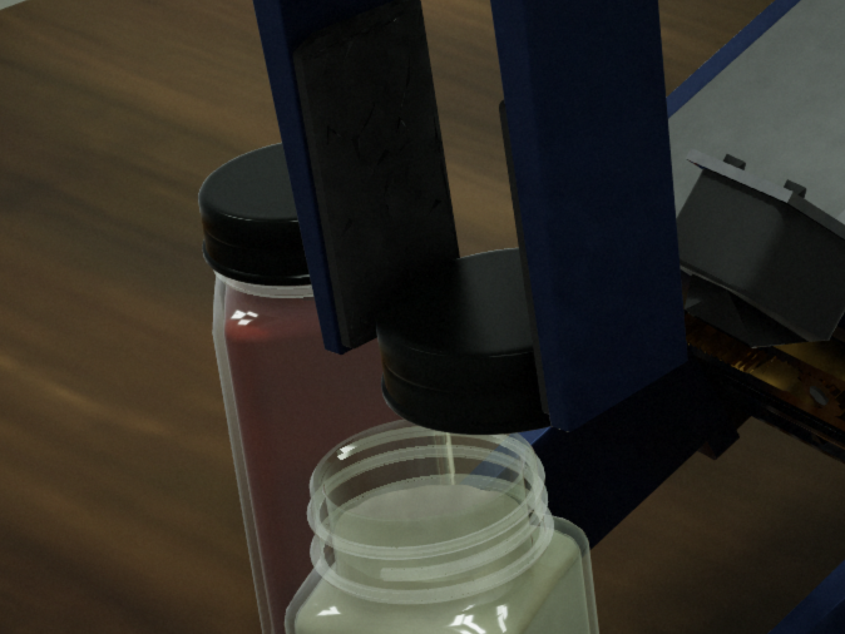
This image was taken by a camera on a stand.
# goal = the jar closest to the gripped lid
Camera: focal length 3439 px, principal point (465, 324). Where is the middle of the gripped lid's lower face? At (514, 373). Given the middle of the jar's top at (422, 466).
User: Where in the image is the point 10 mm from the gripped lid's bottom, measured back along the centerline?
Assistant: (505, 315)
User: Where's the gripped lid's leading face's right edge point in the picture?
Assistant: (646, 353)
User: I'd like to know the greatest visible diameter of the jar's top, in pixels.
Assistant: 229
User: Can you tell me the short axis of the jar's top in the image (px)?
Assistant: 107
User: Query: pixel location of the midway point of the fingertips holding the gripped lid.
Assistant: (502, 349)
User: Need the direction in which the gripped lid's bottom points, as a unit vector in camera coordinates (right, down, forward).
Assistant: [0.14, 0.89, 0.43]
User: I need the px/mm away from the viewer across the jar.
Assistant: 3.0
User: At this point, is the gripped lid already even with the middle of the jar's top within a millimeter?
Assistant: no
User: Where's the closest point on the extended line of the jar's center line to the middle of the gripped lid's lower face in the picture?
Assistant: (411, 389)
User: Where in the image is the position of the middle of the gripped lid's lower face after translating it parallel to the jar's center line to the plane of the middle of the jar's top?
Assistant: (524, 450)
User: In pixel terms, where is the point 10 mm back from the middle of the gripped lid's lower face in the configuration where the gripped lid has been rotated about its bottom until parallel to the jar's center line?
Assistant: (507, 315)
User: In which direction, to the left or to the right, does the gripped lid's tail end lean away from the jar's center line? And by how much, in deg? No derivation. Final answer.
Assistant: 1.3° left
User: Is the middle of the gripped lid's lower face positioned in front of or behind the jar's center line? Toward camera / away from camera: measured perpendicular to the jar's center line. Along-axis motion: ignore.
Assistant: behind
